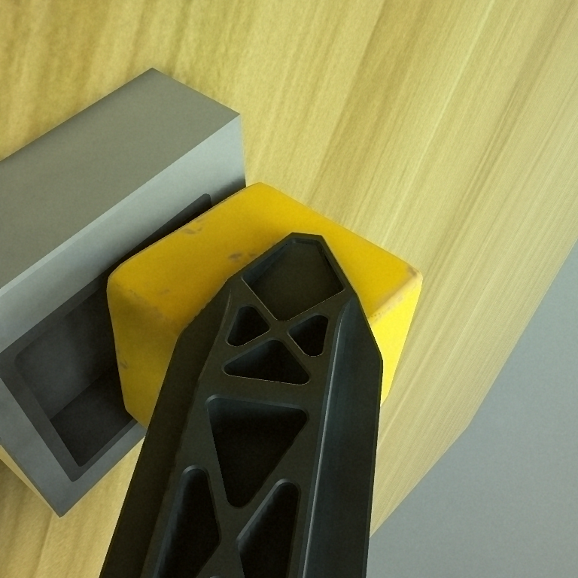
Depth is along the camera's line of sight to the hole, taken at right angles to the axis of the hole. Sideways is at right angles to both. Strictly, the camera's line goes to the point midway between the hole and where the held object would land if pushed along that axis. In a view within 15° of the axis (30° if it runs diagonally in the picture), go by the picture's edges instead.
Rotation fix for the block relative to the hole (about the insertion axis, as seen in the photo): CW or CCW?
CCW
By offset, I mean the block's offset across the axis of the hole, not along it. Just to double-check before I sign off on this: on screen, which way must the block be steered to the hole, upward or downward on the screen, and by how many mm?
Downward, 14.5 mm
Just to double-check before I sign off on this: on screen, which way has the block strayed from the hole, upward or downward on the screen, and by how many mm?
Upward, 14.5 mm
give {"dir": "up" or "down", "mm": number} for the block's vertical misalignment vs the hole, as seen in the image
{"dir": "up", "mm": 14.5}
